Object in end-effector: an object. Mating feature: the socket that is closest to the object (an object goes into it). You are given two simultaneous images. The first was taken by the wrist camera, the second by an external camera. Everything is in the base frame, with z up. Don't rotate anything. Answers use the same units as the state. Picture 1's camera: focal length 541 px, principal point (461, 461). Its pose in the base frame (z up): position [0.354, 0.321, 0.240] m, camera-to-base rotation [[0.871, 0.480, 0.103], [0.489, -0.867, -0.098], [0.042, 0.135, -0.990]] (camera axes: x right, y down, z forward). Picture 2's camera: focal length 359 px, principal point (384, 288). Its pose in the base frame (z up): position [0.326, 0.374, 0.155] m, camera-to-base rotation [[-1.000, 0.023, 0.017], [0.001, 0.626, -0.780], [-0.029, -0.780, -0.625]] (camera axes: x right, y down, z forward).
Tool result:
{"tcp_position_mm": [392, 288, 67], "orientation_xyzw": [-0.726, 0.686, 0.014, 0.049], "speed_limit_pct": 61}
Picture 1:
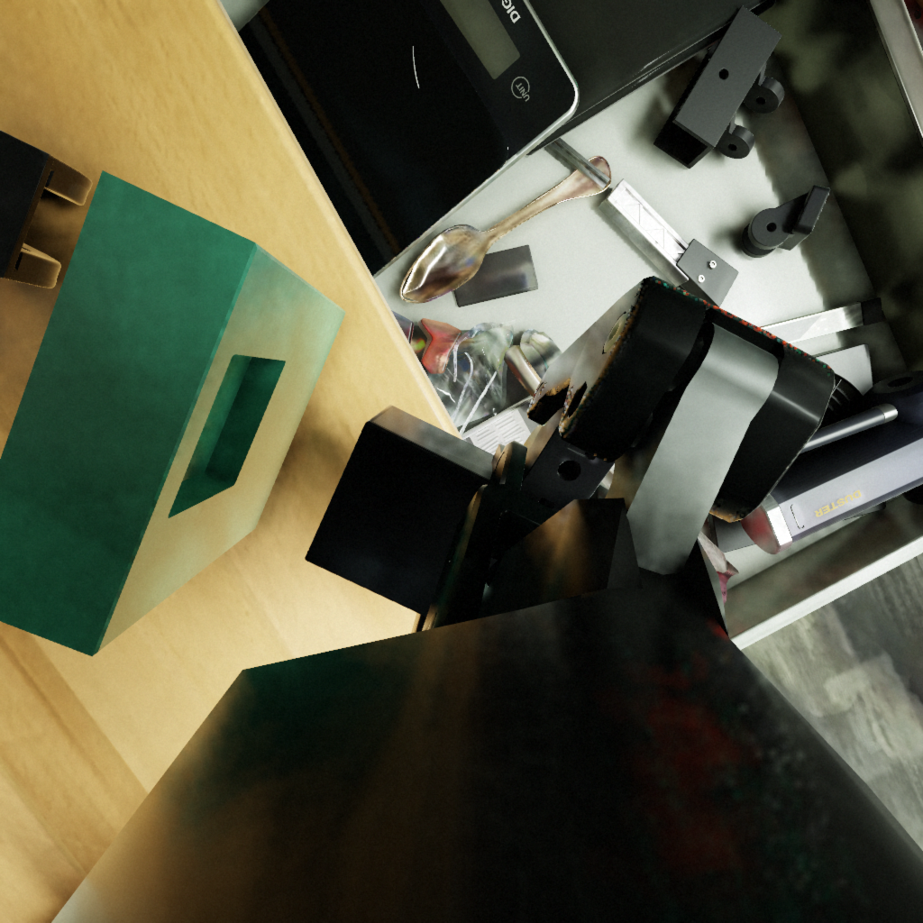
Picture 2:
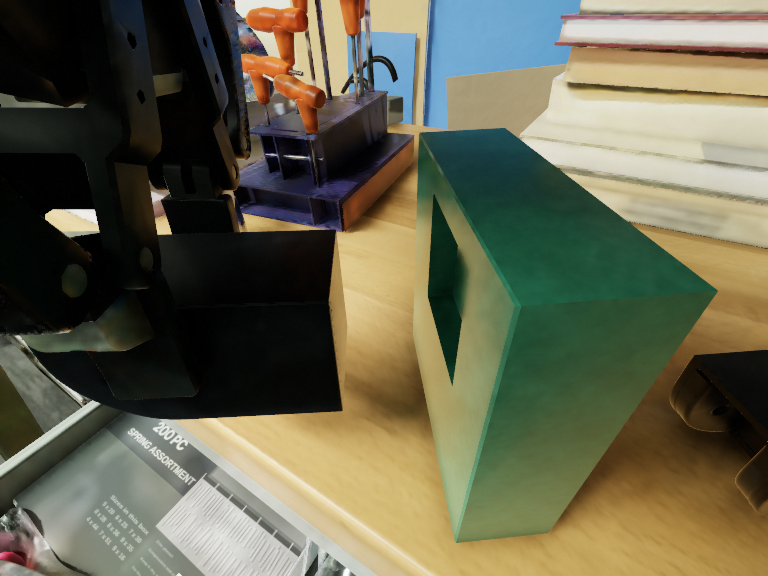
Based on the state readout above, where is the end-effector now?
[392, 288, 67]

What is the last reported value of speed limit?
61%

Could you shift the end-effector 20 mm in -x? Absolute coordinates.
[372, 288, 67]
